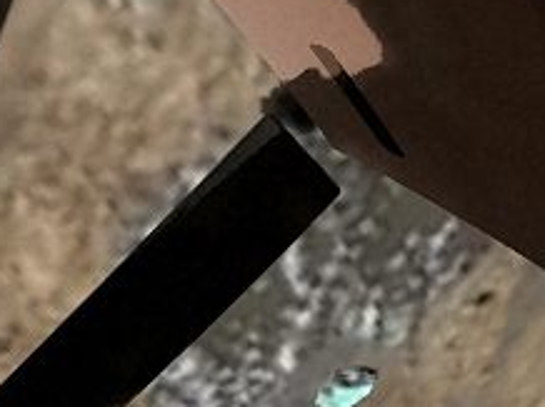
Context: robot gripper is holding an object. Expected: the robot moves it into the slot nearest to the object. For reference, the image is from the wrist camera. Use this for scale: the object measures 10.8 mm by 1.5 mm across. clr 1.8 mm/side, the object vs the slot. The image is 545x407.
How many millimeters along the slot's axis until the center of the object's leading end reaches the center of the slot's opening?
7.6 mm
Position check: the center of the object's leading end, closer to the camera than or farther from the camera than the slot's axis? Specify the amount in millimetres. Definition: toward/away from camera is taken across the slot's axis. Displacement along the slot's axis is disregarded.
0.0 mm
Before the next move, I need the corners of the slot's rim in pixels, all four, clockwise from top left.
(306, 42), (328, 47), (407, 160), (383, 148)
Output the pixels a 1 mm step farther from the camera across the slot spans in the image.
2.5
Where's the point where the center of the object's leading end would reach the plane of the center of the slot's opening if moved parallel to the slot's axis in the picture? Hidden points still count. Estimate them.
(359, 101)
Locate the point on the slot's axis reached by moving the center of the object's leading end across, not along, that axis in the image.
(305, 150)
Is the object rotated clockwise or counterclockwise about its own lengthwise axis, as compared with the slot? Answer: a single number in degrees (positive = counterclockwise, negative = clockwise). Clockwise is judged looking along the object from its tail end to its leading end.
13
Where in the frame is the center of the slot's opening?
(358, 101)
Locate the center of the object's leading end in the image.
(306, 151)
